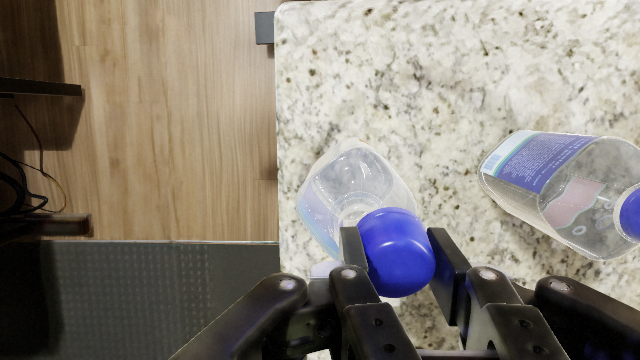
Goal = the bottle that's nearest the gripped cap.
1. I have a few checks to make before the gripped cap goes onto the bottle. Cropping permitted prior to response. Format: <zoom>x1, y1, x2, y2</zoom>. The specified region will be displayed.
<zoom>270, 110, 460, 300</zoom>
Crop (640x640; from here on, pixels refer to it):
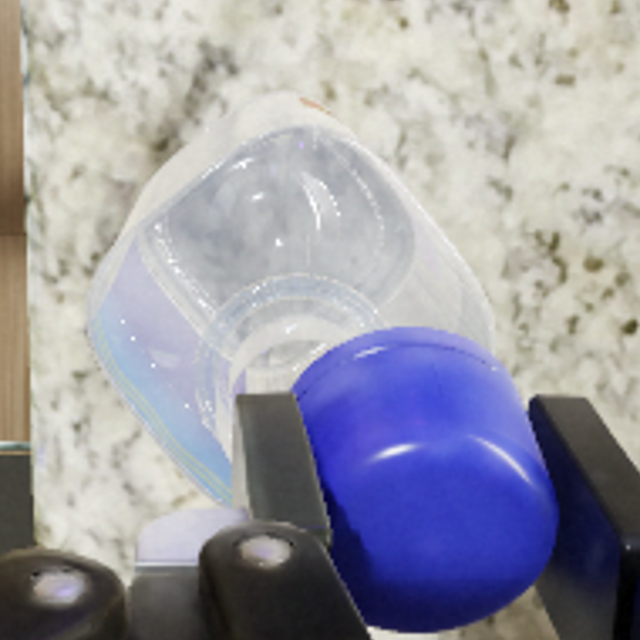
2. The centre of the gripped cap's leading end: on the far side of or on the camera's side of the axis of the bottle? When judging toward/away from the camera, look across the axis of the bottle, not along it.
Camera's side
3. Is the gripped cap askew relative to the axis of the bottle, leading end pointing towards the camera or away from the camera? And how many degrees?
20° towards
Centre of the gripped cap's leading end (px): (399, 427)
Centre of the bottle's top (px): (304, 414)
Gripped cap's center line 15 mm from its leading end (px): (419, 506)
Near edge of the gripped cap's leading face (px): (371, 329)
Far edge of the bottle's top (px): (327, 497)
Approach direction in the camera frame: [0.05, -0.16, 0.99]
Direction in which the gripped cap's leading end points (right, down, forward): [-0.01, -0.48, 0.87]
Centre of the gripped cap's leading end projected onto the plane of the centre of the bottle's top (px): (380, 381)
